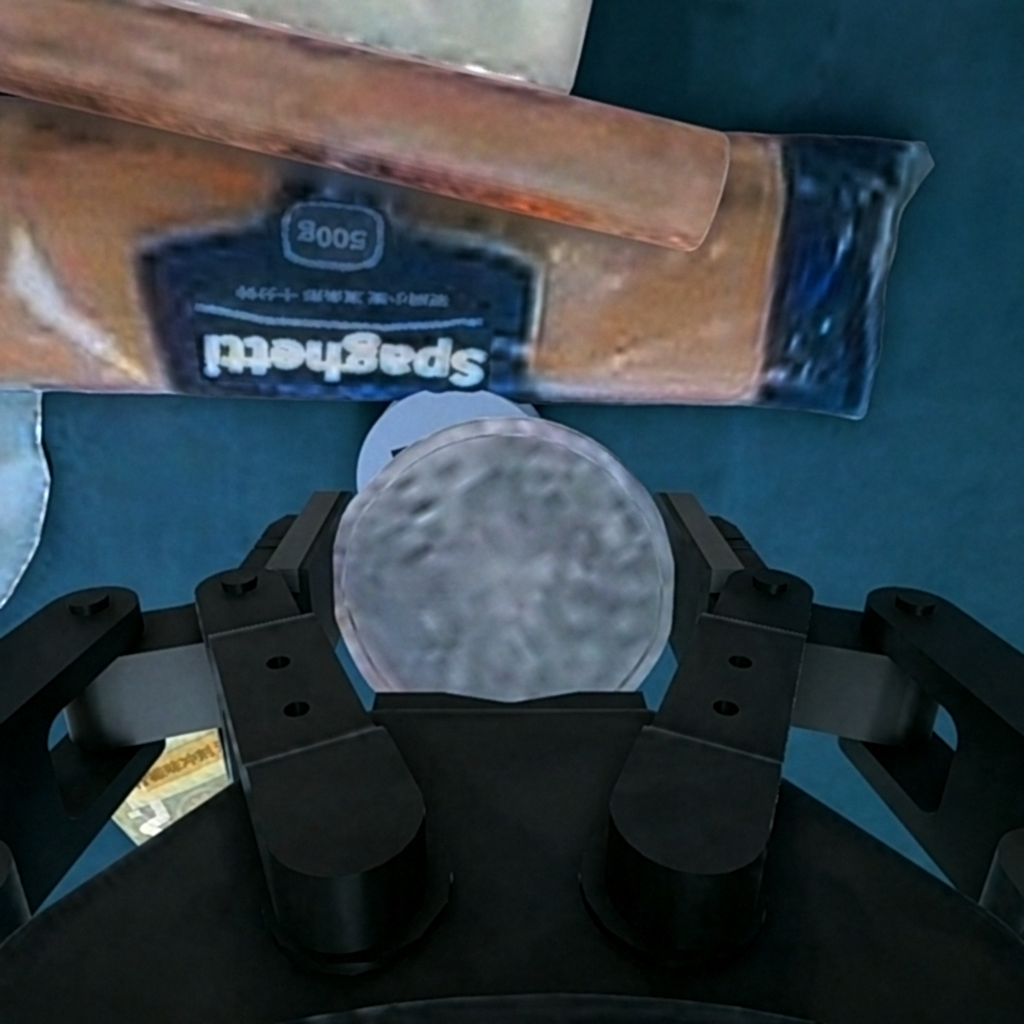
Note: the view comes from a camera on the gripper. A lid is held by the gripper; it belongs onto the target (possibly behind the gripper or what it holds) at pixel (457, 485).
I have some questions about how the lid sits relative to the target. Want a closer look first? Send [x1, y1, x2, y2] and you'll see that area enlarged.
[190, 130, 810, 750]
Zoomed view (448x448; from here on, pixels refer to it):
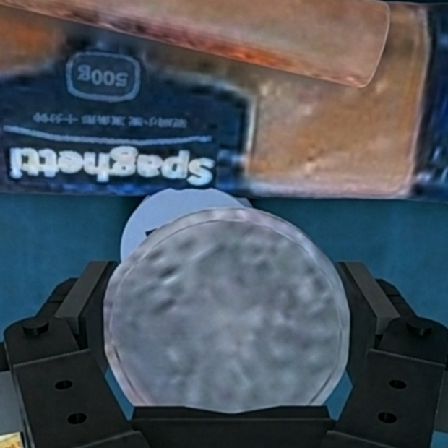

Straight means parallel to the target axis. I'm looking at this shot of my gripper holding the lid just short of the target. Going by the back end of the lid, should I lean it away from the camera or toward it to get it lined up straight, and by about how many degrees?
Away from the camera, 11°

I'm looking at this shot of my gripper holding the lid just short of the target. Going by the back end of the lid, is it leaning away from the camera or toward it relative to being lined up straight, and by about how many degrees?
Toward the camera, 11°

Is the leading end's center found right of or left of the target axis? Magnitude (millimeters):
13.6 mm right

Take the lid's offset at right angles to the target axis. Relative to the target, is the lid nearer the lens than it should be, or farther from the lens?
Nearer
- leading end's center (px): (226, 325)
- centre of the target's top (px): (193, 256)
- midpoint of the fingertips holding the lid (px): (226, 296)
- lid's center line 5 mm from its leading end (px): (226, 331)
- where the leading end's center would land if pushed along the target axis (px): (232, 225)
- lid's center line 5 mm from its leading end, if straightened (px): (225, 335)
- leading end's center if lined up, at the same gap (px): (166, 370)
